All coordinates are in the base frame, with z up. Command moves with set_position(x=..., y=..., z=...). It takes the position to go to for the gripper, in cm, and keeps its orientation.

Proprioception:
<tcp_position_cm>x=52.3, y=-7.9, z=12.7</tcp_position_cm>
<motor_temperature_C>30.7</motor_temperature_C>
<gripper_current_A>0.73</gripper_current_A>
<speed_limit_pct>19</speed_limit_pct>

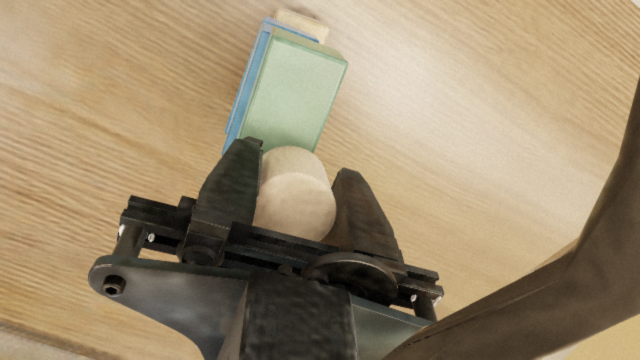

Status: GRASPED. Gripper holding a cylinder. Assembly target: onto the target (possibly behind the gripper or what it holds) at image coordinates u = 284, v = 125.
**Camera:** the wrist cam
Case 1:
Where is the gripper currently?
x=52.3, y=-7.9, z=12.7
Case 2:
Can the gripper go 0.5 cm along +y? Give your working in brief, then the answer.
Now at x=52.3, y=-7.9, z=12.7
Move by x=0.0, y=0.5, z=0.0
x: 52.3 + 0.0 = 52.3
y: -7.9 + 0.5 = -7.4
z: 12.7 + 0.0 = 12.7
So: set_position(x=52.3, y=-7.4, z=12.7)
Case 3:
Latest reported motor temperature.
30.7 C
